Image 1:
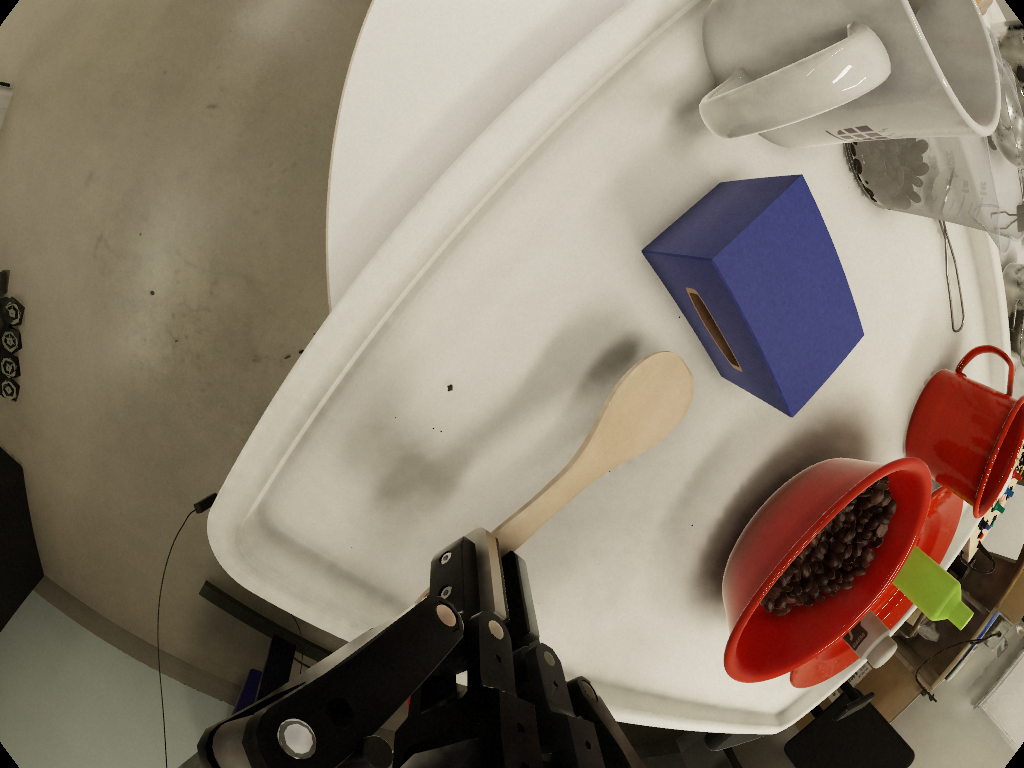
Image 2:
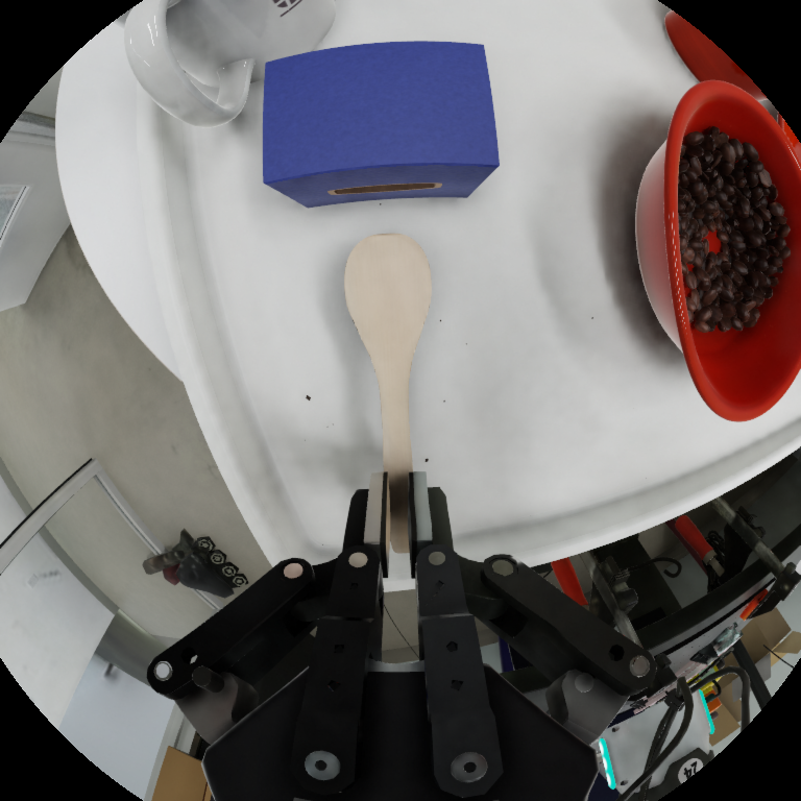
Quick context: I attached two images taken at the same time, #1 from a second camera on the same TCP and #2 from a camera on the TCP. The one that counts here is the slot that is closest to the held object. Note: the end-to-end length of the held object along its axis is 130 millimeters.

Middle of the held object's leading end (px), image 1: (685, 364)
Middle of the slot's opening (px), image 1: (713, 330)
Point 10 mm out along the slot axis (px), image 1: (695, 348)
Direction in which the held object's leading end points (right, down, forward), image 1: [0.72, -0.69, 0.02]
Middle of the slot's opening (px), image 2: (385, 188)
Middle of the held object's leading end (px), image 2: (385, 233)
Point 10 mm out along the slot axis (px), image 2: (386, 214)
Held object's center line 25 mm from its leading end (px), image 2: (389, 304)
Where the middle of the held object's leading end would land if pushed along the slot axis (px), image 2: (382, 185)
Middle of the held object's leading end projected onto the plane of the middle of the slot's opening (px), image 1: (720, 332)
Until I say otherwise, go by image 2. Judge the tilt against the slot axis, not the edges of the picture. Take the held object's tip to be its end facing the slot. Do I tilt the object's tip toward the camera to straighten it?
Yes.
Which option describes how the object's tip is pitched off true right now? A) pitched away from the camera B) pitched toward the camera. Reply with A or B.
A
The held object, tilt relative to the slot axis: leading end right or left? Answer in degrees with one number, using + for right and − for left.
0
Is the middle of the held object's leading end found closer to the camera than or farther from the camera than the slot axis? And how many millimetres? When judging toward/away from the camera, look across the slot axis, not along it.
4.6 mm closer
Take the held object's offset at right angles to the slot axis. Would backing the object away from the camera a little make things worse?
No
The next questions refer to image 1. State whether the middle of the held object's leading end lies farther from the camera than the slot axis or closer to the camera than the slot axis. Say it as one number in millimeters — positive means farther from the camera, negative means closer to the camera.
-4.2
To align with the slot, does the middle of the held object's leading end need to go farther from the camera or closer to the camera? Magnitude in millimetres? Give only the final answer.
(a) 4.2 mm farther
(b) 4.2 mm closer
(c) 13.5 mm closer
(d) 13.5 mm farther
a
